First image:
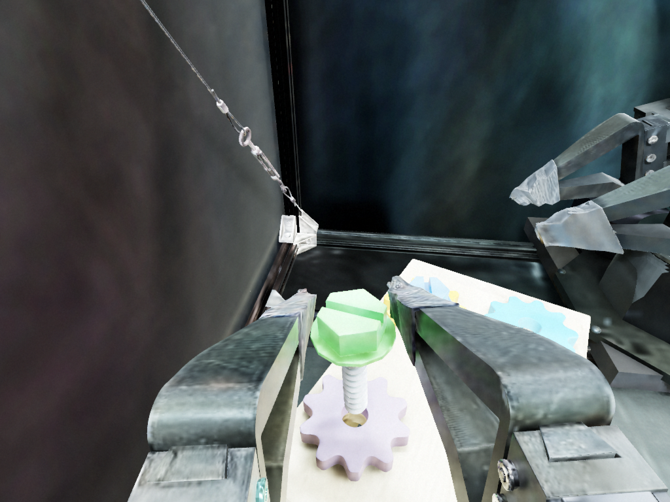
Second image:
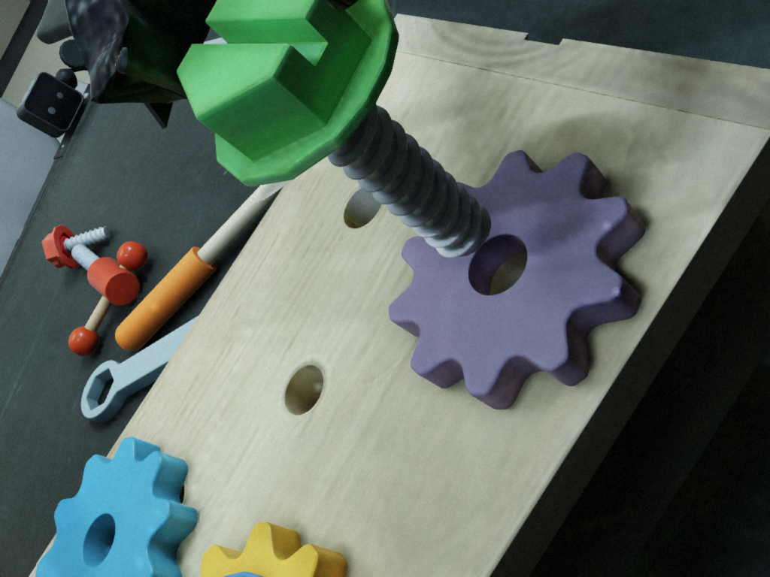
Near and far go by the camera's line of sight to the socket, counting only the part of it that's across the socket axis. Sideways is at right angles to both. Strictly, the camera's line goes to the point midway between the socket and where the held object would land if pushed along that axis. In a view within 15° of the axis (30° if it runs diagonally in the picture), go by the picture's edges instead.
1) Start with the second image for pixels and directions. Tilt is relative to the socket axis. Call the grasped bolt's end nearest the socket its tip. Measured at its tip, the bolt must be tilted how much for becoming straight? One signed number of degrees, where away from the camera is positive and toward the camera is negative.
-2°
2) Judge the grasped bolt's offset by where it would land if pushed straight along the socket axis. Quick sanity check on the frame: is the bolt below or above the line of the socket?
Above
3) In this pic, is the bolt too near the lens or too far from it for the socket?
Too far
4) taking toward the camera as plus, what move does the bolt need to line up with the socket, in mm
+1.4 mm
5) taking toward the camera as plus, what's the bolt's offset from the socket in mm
-1.4 mm
